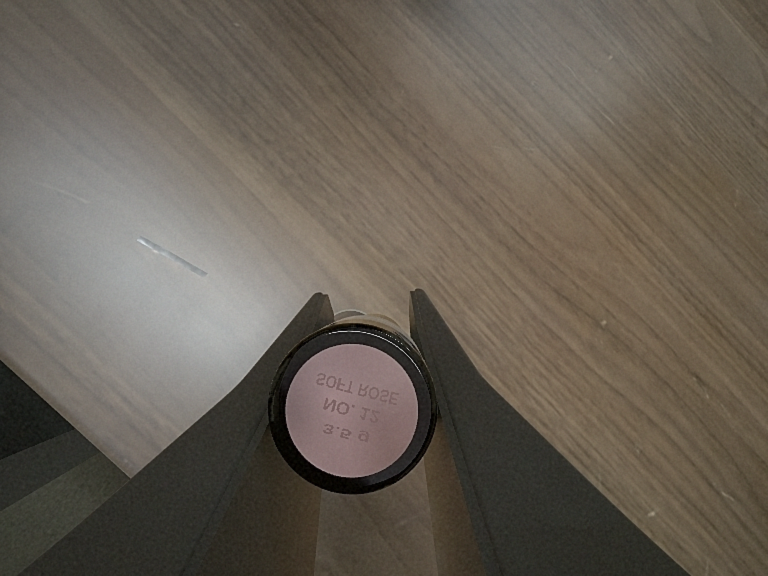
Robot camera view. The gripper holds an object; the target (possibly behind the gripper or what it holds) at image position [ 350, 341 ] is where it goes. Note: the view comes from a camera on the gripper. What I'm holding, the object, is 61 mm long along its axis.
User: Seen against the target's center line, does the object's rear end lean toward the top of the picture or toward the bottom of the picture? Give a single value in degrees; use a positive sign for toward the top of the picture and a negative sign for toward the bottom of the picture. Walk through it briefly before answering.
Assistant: Leading end at (374, 345)
50 mm back along its center line: (359, 389)
If it were straight, that would be at (448, 348)
The difference has a component of 40.7 px toward the bottom of the picture
At about 7.61 px/mm, that's 40.7 / 7.61 = 5.3 mm
Its rear end leans asin(5.3 / 50) = 6° that way, so its leading end points toward the top of the picture
Answer: -6
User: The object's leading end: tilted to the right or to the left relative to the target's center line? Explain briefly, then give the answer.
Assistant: Leading end at (374, 345)
50 mm back along its center line: (359, 389)
If it were straight, that would be at (448, 348)
The difference has a component of 86.3 px to the left
At about 7.22 px/mm, that's 86.3 / 7.22 = 12.0 mm
Its rear end leans asin(12.0 / 50) = 14° that way, so its leading end points to the right
Answer: Right
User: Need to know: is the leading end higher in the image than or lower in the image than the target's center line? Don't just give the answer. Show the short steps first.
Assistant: Leading end at (374, 345), target at (350, 341)
Gap along the axis ≈ 20.7 mm
Pushed straight in, it lands at (359, 345)
Its miss has a component of 3.7 px toward the bottom of the picture
Scale that way ≈ 3.43 px/mm
Offset = 3.7 / 3.43 = 1.1 mm
Answer: Lower
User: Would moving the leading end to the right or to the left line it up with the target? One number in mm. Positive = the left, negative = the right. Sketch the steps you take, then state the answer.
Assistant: Leading end at (374, 345), target at (350, 341)
Gap along the axis ≈ 20.7 mm
Pushed straight in, it lands at (359, 345)
Its miss has a component of 8.9 px to the right
Scale that way ≈ 3.36 px/mm
Offset = 8.9 / 3.36 = 2.6 mm
Answer: 2.6
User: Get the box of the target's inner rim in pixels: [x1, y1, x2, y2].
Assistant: [320, 311, 380, 371]
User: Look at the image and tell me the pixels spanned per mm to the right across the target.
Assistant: 3.4
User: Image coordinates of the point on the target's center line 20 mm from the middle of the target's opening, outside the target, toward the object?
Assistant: (363, 341)
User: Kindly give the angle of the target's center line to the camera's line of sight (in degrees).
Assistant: 9 deg
